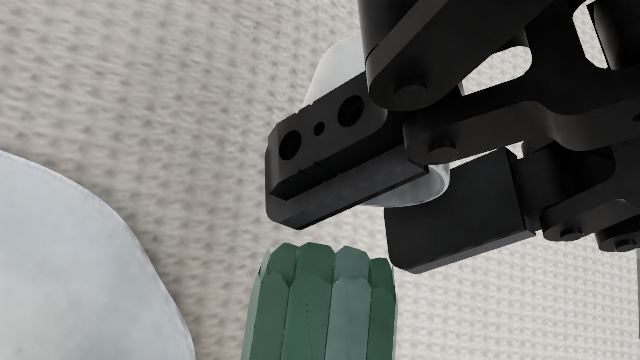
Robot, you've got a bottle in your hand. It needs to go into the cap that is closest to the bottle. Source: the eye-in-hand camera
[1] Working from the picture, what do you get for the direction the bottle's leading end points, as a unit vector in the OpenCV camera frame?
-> [0.11, -0.92, 0.38]
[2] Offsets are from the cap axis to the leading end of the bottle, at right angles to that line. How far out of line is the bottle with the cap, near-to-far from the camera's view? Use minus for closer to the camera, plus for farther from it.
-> -2 mm
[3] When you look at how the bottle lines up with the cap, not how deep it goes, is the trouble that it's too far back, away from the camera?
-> No
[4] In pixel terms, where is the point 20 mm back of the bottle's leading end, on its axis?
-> (319, 349)
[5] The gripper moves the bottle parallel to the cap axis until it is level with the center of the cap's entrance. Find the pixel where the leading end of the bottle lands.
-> (338, 175)
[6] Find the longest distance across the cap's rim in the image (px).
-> 142 px
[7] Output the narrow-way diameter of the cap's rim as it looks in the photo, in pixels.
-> 51 px
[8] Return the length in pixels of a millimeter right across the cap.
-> 4.1
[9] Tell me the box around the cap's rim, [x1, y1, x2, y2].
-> [298, 152, 439, 204]
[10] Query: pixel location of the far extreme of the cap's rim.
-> (364, 204)
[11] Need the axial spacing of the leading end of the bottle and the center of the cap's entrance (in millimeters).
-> 21 mm
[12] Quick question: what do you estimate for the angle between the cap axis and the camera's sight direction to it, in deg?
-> 69 deg
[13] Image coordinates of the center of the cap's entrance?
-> (368, 181)
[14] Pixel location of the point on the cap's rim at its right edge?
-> (439, 187)
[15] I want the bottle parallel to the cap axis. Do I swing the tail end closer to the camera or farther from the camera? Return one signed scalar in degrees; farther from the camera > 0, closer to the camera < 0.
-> 2
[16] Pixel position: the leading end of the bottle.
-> (329, 260)
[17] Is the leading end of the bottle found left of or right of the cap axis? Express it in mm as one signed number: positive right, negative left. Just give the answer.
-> -7
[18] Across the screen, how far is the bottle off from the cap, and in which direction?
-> 7 mm to the left
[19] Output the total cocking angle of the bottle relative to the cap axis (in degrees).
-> 2 deg
